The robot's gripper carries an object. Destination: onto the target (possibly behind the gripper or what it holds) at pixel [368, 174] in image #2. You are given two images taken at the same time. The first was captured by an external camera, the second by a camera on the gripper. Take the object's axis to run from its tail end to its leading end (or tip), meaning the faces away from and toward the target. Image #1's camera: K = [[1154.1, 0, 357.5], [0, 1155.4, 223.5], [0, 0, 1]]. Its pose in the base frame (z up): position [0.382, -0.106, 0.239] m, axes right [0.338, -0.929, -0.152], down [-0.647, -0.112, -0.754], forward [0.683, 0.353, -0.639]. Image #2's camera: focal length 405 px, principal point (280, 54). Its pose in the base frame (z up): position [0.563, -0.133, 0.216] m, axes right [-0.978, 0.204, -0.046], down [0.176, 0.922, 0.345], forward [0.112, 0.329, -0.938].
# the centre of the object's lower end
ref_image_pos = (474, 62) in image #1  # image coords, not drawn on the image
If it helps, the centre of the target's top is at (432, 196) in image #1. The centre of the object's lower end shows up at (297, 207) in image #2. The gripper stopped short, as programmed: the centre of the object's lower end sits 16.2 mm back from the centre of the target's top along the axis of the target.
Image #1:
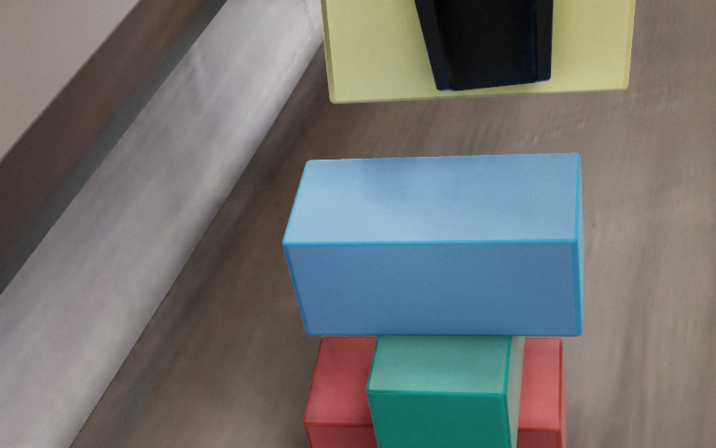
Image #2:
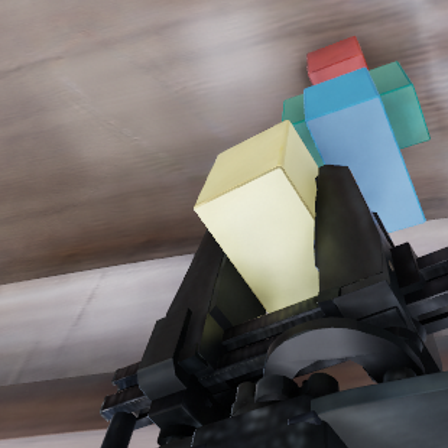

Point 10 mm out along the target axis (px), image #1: (427, 158)
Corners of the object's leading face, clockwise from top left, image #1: (334, 34), (608, 20), (628, 92), (329, 106)
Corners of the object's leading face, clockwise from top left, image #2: (216, 153), (288, 117), (375, 258), (305, 285)
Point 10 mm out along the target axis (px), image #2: (372, 191)
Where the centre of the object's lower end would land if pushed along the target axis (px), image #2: (297, 177)
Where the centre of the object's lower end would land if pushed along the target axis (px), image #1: (480, 123)

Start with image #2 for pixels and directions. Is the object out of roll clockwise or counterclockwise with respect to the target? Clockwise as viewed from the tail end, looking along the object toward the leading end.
Counterclockwise

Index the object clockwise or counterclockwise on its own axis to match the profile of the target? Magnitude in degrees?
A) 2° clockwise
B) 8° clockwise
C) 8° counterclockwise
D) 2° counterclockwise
B

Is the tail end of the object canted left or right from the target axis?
Left

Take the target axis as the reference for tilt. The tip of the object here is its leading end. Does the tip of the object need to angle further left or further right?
Further left

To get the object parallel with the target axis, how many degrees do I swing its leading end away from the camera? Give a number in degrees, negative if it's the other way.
-5

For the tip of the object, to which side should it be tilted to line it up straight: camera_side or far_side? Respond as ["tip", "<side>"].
["tip", "camera_side"]

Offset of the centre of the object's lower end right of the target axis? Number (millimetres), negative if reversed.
-27

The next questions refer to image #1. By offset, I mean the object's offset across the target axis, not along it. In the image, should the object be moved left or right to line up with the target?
Left

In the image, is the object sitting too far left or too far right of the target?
Right
